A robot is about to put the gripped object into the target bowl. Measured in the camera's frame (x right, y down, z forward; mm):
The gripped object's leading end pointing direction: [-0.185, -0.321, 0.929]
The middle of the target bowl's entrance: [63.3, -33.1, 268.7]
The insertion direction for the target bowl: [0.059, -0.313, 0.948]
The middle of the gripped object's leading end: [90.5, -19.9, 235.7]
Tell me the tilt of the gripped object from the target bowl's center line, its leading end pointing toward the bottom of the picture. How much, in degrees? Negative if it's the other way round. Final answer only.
-1

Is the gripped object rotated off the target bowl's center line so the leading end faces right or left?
left

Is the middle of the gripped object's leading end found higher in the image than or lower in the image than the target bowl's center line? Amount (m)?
lower, 0.0021 m

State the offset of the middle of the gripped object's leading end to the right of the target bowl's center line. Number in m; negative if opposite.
0.0293
